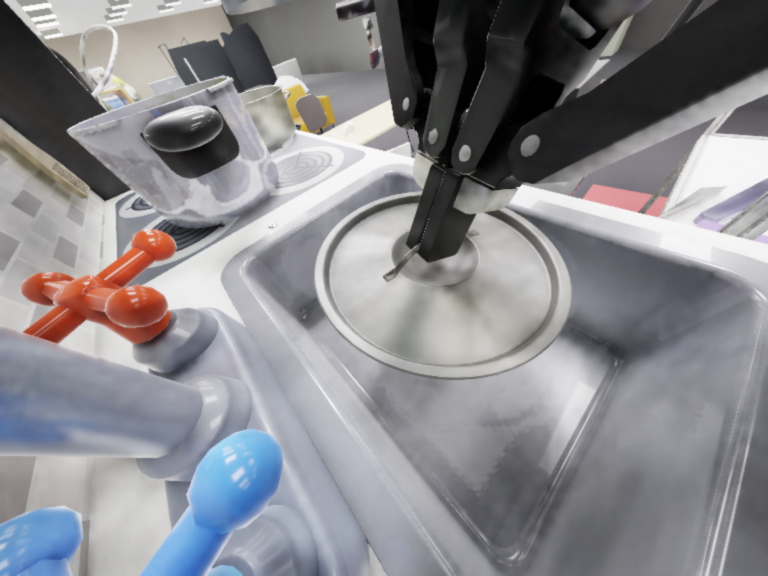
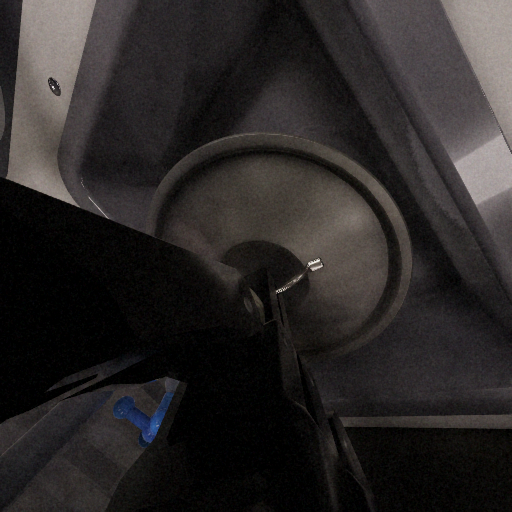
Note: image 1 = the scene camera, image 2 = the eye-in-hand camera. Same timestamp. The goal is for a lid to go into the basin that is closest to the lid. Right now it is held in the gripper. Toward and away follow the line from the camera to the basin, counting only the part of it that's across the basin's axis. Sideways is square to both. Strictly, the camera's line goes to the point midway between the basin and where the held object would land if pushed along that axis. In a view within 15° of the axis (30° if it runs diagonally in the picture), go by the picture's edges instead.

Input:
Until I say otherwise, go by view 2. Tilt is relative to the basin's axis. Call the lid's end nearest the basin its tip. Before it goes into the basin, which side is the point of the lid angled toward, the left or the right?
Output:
It's angled toward the left.
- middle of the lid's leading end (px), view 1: (432, 265)
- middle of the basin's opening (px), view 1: (428, 273)
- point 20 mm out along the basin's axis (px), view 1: (427, 246)
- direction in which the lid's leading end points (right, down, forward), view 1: [0.05, 0.61, 0.79]
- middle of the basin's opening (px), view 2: (264, 262)
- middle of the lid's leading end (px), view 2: (264, 271)
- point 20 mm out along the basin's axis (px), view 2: (251, 283)
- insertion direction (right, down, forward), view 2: [0.35, -0.46, 0.82]
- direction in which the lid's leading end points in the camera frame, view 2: [0.24, -0.49, 0.84]
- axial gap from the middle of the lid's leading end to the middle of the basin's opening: 6.8 mm
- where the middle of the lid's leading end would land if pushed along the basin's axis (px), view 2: (268, 264)
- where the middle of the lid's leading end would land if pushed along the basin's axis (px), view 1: (432, 273)
